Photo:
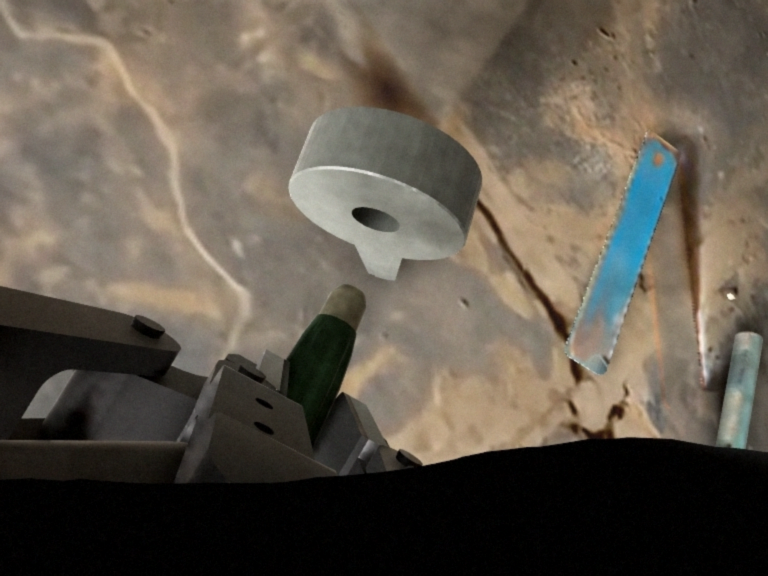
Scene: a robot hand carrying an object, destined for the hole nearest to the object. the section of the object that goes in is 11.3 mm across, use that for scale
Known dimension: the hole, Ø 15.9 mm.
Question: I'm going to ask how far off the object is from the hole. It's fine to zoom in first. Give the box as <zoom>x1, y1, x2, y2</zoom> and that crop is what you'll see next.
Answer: <zoom>200, 130, 580, 510</zoom>
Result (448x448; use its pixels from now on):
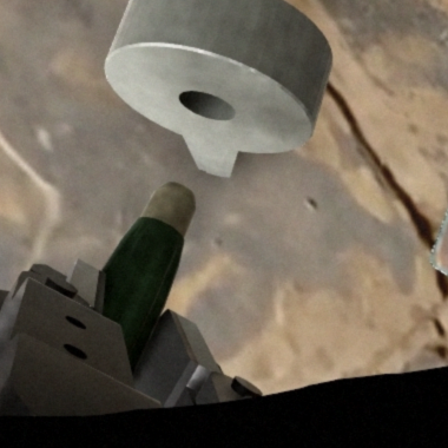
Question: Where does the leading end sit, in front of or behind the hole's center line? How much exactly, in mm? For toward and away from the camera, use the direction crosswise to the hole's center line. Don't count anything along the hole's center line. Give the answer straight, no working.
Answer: in front, 9 mm
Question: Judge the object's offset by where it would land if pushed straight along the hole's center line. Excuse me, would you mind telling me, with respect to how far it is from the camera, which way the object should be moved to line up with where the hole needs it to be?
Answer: Farther from the camera
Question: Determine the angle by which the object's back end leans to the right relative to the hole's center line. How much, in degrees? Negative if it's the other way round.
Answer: -7
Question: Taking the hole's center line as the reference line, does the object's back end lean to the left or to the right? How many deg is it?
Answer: left, 7 degrees
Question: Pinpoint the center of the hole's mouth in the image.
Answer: (207, 106)
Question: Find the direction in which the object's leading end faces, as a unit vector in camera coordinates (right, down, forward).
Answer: [0.37, -0.80, 0.48]
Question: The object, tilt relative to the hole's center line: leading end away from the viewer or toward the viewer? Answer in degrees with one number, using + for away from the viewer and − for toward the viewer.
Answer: 12
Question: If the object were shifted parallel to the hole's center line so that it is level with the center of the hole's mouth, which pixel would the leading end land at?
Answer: (213, 93)
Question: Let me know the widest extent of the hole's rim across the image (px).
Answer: 60 px
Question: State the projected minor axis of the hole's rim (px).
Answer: 23 px
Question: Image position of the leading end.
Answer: (180, 189)
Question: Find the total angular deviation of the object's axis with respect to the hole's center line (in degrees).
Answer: 14 degrees
